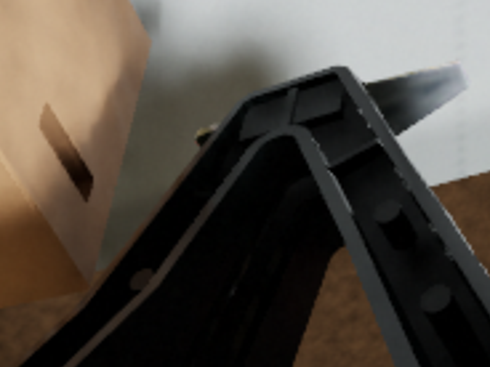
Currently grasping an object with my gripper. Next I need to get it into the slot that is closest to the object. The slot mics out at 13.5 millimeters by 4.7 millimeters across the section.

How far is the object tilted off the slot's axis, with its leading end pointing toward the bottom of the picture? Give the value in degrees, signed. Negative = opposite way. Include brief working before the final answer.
Leading end at (212, 162)
30 mm back along its center line: (452, 82)
If it were straight, that would be at (459, 106)
The difference has a component of 25.2 px toward the top of the picture
At about 8.99 px/mm, that's 25.2 / 8.99 = 2.8 mm
Its rear end leans asin(2.8 / 30) = 5° that way, so its leading end points toward the bottom of the picture
Answer: 5
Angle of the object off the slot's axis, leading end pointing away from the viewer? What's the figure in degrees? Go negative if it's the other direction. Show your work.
Leading end at (212, 162)
30 mm back along its center line: (452, 82)
If it were straight, that would be at (459, 106)
The difference has a component of 0.3 px toward the viewer
At about 1.41 px/mm, that's 0.3 / 1.41 = 0.2 mm
Its rear end leans asin(0.2 / 30) = 0° that way
Answer: 0
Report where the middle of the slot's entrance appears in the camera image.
(67, 153)
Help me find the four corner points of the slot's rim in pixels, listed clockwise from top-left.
(46, 100), (94, 178), (87, 204), (37, 125)
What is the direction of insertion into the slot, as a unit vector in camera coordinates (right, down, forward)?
[-0.93, 0.23, 0.27]
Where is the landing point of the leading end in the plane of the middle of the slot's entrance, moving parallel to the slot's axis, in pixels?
(74, 194)
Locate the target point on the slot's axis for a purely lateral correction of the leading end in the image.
(203, 120)
